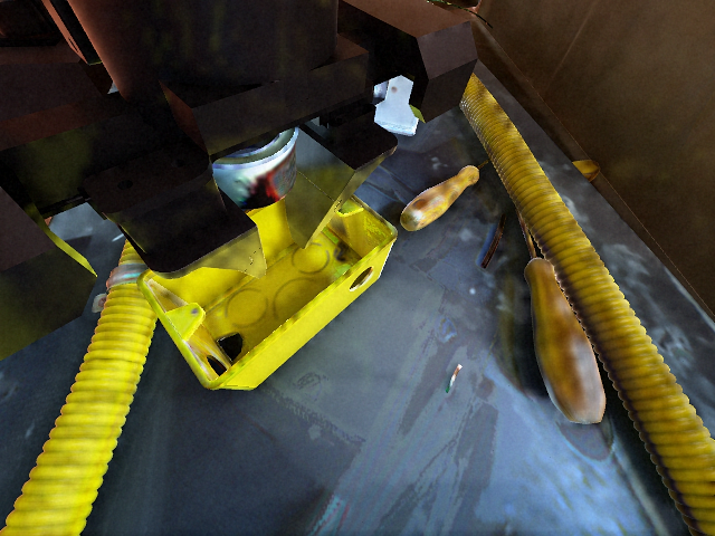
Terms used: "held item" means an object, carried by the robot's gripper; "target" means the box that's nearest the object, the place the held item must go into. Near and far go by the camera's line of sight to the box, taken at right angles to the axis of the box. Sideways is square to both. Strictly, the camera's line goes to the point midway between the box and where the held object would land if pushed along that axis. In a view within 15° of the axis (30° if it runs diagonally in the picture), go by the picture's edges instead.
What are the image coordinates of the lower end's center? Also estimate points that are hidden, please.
(251, 173)

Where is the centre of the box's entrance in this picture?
(276, 253)

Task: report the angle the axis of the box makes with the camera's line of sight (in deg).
36°

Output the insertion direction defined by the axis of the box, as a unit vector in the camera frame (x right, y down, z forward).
[-0.03, 0.51, 0.86]

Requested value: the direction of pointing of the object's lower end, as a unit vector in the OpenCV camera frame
[-0.04, 0.46, 0.89]

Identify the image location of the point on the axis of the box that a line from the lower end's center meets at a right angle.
(259, 208)

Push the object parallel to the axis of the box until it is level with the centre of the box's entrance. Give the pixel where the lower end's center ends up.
(269, 222)

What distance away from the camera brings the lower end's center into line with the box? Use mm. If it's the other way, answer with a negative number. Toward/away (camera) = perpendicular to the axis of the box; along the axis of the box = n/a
-20.2

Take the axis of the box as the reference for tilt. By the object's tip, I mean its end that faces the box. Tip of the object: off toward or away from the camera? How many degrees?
Away, 3°

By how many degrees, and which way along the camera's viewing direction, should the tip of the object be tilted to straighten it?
3° toward the camera
